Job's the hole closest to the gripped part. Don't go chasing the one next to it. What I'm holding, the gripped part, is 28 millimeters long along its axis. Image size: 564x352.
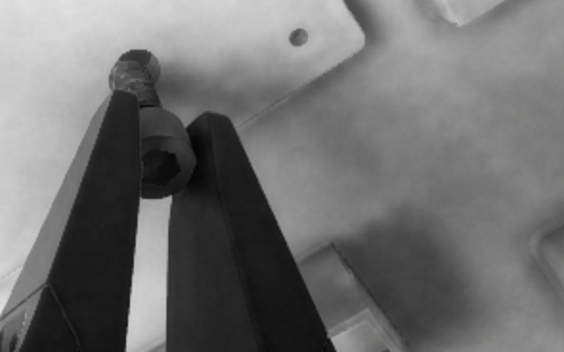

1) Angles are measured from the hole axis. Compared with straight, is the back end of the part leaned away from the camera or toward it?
Away from the camera

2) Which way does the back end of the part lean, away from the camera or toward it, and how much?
Away from the camera, 5 degrees.

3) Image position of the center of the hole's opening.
(137, 70)

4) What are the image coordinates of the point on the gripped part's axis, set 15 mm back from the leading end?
(142, 120)

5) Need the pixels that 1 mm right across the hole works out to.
5.1

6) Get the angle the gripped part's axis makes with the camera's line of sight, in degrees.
32

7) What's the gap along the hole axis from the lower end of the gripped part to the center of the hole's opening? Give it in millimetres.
2 mm

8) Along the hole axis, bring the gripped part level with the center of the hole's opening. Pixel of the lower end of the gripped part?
(127, 73)

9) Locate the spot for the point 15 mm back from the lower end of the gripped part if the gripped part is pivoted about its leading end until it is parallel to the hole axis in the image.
(139, 114)

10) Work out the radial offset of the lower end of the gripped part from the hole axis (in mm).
2
